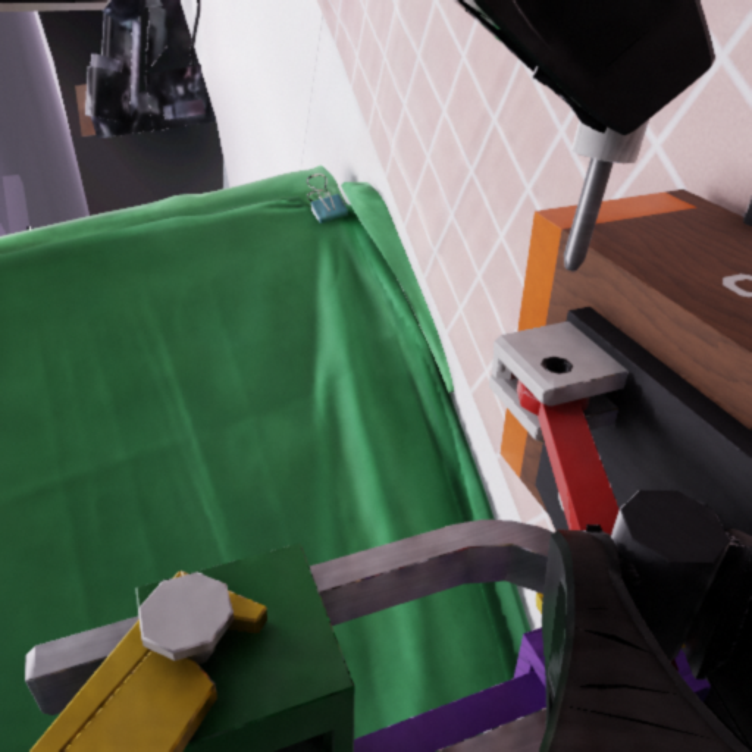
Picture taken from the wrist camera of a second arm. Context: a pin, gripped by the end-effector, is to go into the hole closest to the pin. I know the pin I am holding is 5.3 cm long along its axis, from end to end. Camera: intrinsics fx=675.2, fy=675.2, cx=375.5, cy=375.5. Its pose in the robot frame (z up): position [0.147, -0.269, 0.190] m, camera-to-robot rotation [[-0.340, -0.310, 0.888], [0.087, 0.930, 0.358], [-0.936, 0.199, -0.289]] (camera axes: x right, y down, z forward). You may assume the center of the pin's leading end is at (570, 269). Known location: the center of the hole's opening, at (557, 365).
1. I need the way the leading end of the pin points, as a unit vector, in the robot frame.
[0.18, 0.97, 0.17]
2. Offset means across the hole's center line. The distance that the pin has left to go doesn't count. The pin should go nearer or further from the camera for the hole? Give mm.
Further, 3.2 mm.
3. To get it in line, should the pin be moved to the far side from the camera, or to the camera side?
To the far side from the camera, 3.2 mm.
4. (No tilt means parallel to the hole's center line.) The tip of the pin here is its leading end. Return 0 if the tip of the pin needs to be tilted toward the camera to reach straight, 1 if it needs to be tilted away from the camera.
1
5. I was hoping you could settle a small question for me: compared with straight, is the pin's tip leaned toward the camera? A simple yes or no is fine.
Yes
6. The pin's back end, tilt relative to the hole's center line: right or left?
right
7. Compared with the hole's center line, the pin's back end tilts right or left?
right
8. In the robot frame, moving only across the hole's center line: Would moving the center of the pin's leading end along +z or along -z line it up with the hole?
-z
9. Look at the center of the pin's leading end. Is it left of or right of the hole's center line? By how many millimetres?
1.0 mm left
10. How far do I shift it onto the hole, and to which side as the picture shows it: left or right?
1.0 mm to the right
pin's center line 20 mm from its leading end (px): (595, 184)
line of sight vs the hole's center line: 57°
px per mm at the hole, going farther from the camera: 2.0
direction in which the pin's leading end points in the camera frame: [-0.14, 0.88, 0.46]
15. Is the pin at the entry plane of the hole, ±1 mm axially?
no
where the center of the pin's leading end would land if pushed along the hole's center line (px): (551, 371)
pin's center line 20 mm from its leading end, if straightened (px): (586, 187)
